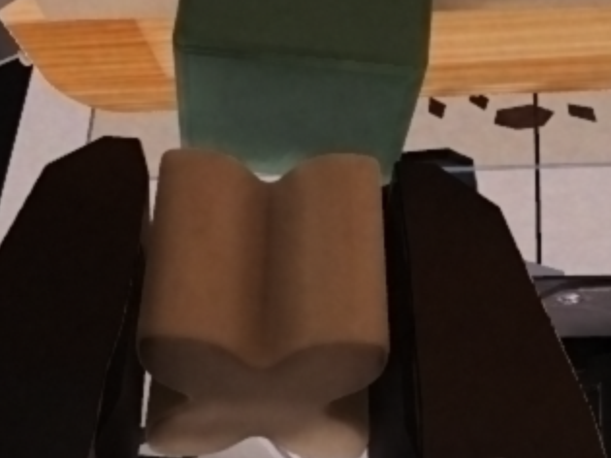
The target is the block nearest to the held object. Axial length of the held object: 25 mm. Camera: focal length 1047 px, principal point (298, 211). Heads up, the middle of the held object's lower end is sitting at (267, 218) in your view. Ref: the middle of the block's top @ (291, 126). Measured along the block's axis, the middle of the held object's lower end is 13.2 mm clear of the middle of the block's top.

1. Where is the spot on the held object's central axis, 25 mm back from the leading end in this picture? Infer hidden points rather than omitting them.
(259, 404)
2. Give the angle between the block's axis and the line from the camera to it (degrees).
58°
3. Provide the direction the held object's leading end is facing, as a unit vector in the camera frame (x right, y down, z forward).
[0.01, -0.76, 0.65]
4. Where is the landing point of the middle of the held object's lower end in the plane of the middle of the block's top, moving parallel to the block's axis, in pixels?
(278, 123)
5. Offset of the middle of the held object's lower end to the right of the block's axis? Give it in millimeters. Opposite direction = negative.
-1.6
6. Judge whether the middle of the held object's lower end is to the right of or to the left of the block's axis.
Left
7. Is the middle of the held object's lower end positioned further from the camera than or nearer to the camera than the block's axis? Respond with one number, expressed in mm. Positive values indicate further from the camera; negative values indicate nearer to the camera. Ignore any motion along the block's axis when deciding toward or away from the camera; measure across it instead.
-0.2
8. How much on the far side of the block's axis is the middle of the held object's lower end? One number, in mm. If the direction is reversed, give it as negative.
-0.2
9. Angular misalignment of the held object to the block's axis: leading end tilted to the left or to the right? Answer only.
Left
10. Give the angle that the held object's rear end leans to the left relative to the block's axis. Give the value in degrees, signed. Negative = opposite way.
-3
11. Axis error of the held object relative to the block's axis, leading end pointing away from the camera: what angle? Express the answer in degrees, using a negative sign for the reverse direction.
14
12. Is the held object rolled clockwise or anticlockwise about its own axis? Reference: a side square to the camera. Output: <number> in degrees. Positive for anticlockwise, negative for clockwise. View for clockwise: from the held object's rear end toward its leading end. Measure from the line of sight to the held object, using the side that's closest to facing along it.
-1
